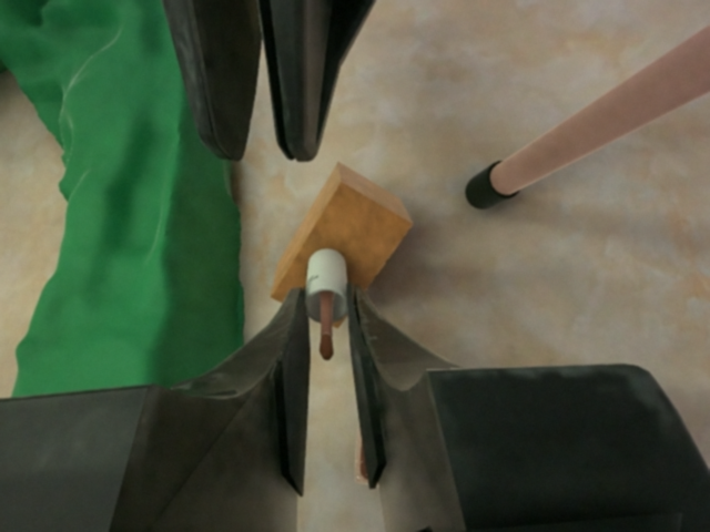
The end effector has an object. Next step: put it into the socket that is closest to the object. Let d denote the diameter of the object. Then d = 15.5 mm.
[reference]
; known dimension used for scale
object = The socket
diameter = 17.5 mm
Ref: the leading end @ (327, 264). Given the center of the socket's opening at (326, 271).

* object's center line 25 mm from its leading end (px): (326, 296)
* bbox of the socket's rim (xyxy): [305, 253, 346, 289]
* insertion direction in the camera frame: [-0.07, -0.46, 0.88]
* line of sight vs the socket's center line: 28°
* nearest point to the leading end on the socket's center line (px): (326, 274)
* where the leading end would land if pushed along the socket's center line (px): (327, 262)

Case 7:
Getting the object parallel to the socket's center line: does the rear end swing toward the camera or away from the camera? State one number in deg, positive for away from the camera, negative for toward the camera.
-1

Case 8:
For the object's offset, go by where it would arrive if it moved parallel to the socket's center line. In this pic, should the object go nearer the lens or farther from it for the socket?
Farther

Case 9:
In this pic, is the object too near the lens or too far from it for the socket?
Too near
